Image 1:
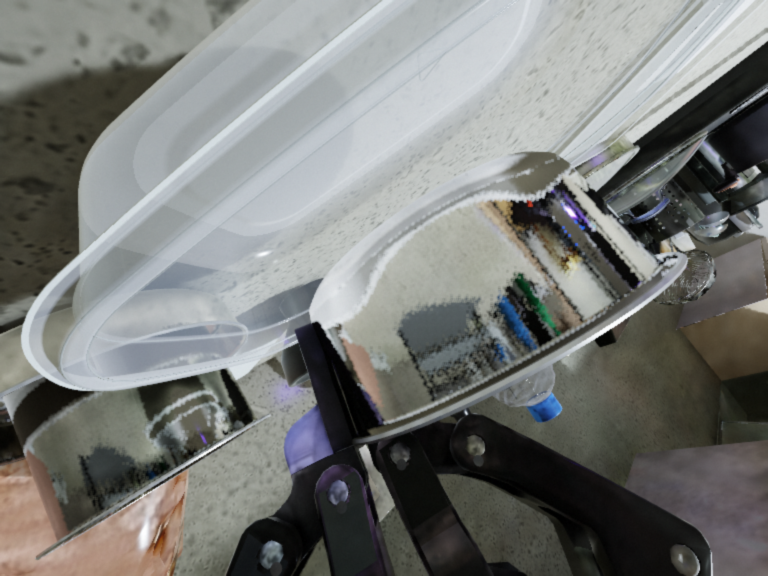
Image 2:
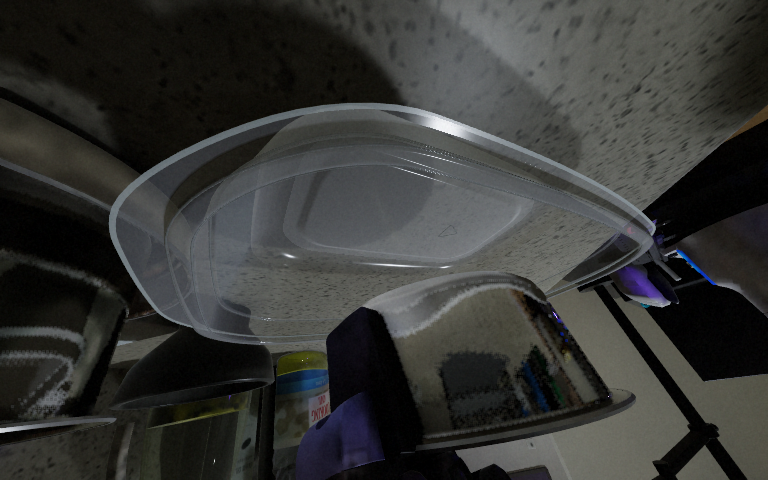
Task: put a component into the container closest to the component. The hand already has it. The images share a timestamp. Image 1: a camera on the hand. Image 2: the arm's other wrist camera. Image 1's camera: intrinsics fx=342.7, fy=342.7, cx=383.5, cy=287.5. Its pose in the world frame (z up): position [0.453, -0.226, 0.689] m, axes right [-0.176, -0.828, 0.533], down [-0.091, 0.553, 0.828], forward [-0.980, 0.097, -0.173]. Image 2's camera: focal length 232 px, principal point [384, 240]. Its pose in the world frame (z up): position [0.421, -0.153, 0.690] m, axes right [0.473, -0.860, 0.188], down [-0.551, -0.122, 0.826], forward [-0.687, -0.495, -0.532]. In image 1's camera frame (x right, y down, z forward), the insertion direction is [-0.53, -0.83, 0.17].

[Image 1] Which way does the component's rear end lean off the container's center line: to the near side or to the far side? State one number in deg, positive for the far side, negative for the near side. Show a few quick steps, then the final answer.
If it were straight, the component would be seen about 78° from end-on
It's seen about 76° from end-on
Its rear end leans 78 - 76 = 2° to the near side, so its leading end points to the far side
Final answer: -2
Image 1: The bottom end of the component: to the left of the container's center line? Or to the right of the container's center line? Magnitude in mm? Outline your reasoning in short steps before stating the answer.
Leading end at [426, 242], container at [445, 207]
Gap along the axis ≈ 6.4 mm
Pushed straight in, it lands at [416, 228]
Its miss has a component of 35.5 px left
Scale that way ≈ 2.87 px/mm
Offset = 35.5 / 2.87 = 12.4 mm
Final answer: 12.4 mm left
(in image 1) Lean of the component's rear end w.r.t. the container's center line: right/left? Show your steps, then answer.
Leading end at [426, 242]
30 mm back along its center line: [472, 314]
If it were straight, that would be at [475, 313]
The difference has a component of 2.7 px left
At about 2.97 px/mm, that's 2.7 / 2.97 = 0.9 mm
Its rear end leans asin(0.9 / 30) = 2° that way, so its leading end points right
Final answer: Left
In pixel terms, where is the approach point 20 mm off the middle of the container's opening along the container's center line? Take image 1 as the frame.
[478, 253]
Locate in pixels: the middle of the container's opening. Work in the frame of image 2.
[445, 299]
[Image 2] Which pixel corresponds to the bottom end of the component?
[431, 311]
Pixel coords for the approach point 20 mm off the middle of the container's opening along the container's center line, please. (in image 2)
[458, 337]
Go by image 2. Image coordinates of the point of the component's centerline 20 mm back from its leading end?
[443, 355]
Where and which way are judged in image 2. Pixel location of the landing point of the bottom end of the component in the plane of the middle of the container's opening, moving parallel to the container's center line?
[427, 299]
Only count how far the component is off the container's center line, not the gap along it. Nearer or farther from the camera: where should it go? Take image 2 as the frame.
farther
